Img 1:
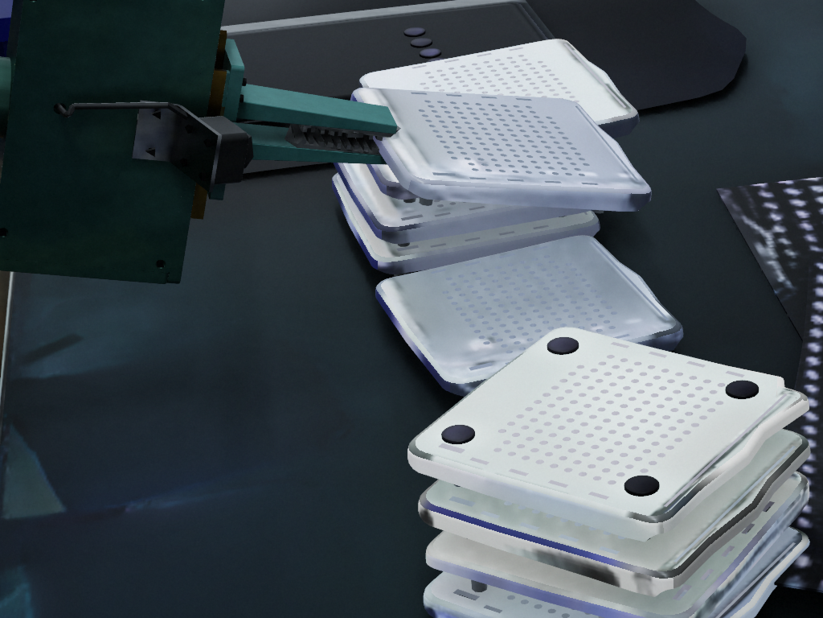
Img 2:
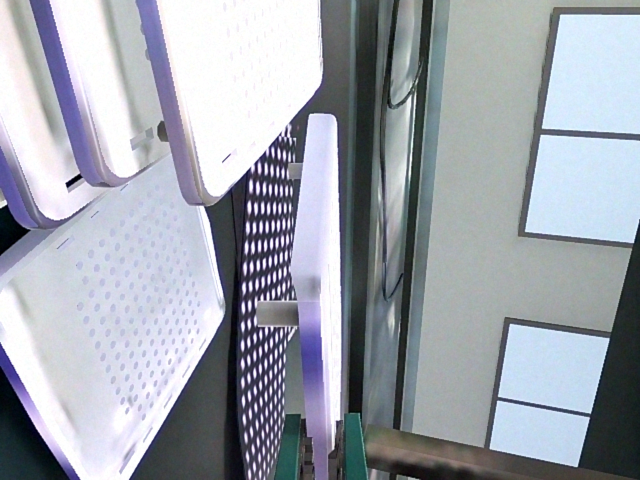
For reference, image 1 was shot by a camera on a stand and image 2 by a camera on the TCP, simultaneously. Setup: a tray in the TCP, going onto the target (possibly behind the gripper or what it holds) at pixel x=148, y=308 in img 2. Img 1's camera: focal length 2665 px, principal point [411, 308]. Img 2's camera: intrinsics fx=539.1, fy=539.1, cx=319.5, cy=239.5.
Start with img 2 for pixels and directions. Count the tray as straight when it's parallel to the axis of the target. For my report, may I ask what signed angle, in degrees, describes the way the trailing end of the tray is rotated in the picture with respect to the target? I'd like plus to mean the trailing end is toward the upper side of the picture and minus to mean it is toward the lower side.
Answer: +9°
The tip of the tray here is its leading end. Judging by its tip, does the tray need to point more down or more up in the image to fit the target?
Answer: up
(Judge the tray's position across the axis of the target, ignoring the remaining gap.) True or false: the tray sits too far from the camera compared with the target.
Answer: False
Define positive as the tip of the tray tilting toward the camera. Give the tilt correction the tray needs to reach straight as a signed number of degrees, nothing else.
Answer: -10
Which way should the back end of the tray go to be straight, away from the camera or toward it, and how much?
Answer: Toward the camera, 10 degrees.
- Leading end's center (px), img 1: [488, 172]
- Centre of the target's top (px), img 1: [525, 303]
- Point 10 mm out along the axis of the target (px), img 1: [524, 285]
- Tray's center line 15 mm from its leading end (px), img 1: [493, 142]
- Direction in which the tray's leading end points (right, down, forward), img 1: [-0.16, 0.90, 0.41]
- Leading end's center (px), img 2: [285, 324]
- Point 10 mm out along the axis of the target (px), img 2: [170, 311]
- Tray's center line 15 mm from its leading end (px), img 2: [328, 324]
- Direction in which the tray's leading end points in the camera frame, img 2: [-1.00, 0.01, 0.06]
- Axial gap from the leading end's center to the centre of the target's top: 65.4 mm
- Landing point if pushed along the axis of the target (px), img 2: [126, 298]
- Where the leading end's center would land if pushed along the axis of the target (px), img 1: [497, 295]
